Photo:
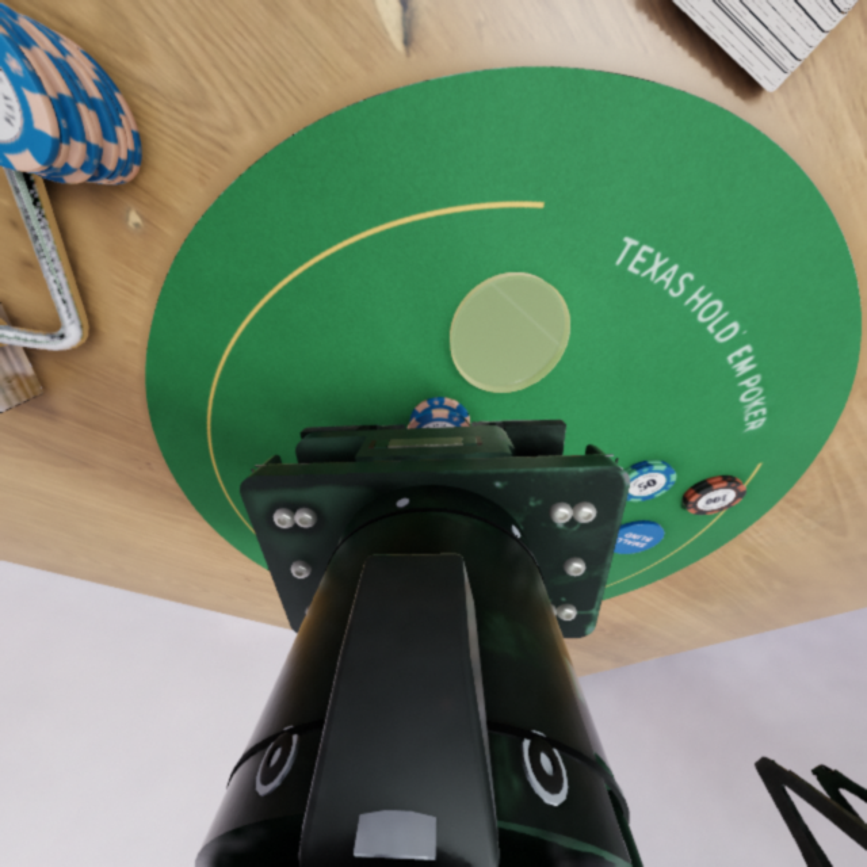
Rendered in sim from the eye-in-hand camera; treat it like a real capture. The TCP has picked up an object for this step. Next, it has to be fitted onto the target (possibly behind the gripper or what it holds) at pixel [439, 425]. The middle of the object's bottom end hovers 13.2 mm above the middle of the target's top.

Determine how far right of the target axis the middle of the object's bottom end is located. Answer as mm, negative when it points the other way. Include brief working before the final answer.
Leading end at x=439, y=433, target at x=439, y=425
Gap along the axis ≈ 13.2 mm
Pushed straight on, it lands at x=439, y=421
Its miss has a component of 0.5 px left
Scale that way ≈ 1.54 px/mm
Offset = 0.5 / 1.54 = 0.3 mm
So: -0.3
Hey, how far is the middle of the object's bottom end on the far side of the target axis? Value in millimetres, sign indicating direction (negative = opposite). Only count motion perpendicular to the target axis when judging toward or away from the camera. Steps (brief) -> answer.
Leading end at x=439, y=433, target at x=439, y=425
Gap along the axis ≈ 13.2 mm
Pushed straight on, it lands at x=439, y=421
Its miss has a component of 4.1 px closer to the camera
Scale that way ≈ 1.25 px/mm
Offset = 4.1 / 1.25 = 3.3 mm
So: -3.3
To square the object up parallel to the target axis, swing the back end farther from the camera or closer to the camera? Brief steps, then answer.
If it were straight, the object would be seen about 38° from end-on
It's seen about 44° from end-on
Its back end leans 44 - 38 = 6° farther from the camera, so its leading end points closer to the camera
So: Closer
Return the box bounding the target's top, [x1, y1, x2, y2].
[409, 399, 469, 448]
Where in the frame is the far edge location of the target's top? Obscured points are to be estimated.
x=439, y=448
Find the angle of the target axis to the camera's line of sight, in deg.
36 degrees
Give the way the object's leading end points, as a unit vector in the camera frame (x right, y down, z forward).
[0.01, -0.70, 0.72]
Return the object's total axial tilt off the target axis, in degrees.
6 degrees
